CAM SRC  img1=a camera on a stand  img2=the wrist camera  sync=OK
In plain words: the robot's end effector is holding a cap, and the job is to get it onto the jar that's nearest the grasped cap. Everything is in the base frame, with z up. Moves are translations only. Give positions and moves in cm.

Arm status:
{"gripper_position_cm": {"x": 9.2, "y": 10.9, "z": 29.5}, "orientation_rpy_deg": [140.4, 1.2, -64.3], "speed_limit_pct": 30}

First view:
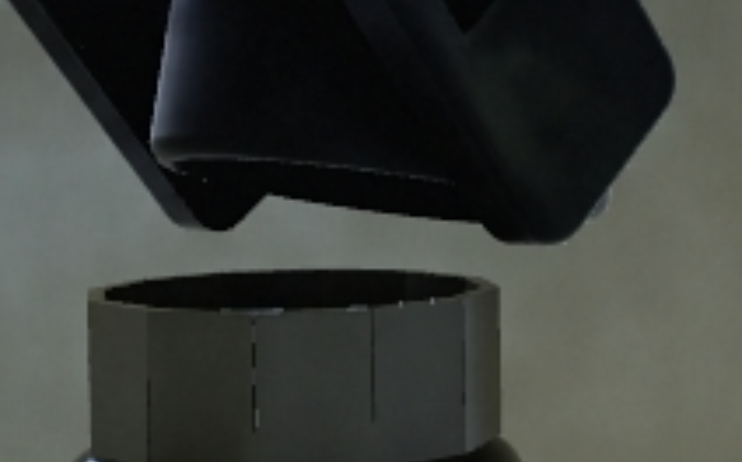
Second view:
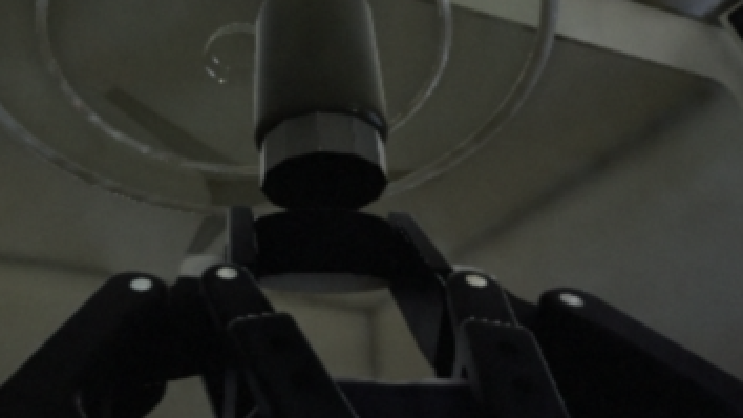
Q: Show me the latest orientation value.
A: [140.4, 1.2, -64.3]
